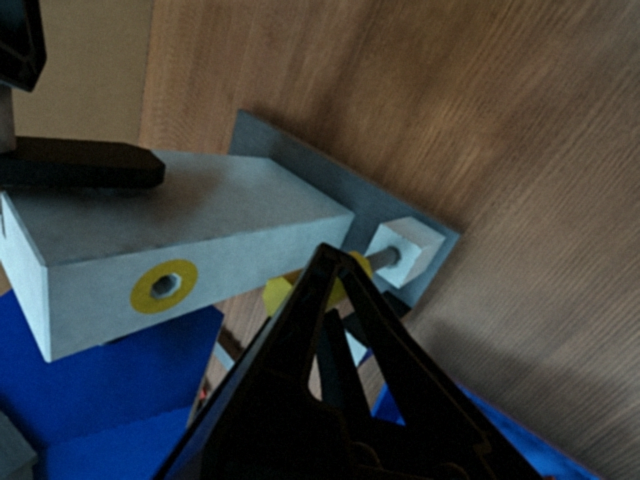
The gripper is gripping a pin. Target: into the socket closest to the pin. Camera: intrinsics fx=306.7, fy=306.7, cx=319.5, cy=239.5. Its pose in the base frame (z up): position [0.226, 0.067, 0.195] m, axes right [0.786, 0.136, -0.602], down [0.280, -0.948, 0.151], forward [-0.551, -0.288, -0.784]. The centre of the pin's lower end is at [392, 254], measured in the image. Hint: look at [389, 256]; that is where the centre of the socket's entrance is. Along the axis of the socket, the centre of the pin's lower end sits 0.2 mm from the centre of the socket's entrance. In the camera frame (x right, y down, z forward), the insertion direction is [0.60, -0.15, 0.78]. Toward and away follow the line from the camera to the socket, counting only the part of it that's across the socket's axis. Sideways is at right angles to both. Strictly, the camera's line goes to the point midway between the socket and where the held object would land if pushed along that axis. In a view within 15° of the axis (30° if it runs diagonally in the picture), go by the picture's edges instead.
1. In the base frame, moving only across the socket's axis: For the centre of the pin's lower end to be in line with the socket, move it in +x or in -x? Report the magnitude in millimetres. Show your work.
Move down in the image ≈ 0.3 mm, along [0.65, -0.76, 0.00]
Move away from the camera ≈ 1.7 mm, along [-0.76, -0.65, 0.00]
x: 0.3 × 0.65 + 1.7 × -0.76 = -1.1 mm
Answer: -x, 1.1 mm
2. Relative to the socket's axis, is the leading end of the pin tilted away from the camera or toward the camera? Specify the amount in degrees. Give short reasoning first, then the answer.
If it were straight, the pin would be seen about 27° from end-on
It's seen about 27° from end-on
Its rear end leans 27 - 27 = 0°
Answer: 0°
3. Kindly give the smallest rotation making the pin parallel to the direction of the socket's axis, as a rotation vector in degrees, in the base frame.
[0, 0, 0]
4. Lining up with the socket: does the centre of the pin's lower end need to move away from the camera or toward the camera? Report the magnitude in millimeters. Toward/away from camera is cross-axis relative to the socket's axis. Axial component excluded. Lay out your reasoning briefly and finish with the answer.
Leading end at [392, 254], socket at [389, 256]
Gap along the axis ≈ 0.2 mm
Pushed straight in, it lands at [392, 254]
Its miss has a component of 3.1 px toward the camera
Scale that way ≈ 1.81 px/mm
Offset = 3.1 / 1.81 = 1.7 mm
Answer: away, 1.7 mm
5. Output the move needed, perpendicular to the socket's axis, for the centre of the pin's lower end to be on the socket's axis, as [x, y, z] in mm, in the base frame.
[-1.1, -1.3, 0.0]
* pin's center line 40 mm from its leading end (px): [349, 273]
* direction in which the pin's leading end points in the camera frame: [0.61, -0.15, 0.78]
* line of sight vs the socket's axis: 27°
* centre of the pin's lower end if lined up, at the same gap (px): [389, 256]
